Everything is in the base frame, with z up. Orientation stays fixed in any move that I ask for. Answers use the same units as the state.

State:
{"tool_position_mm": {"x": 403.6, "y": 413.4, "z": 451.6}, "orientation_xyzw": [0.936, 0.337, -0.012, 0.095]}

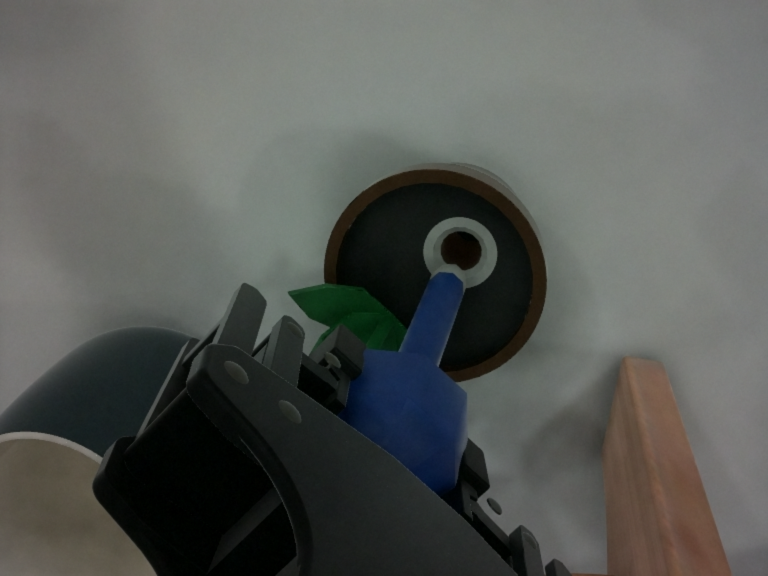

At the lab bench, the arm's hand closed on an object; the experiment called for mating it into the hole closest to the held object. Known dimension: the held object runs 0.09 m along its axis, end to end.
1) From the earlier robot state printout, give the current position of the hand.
{"x": 403.6, "y": 413.4, "z": 451.6}
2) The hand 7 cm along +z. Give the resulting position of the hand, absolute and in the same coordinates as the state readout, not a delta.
{"x": 403.6, "y": 413.4, "z": 521.6}
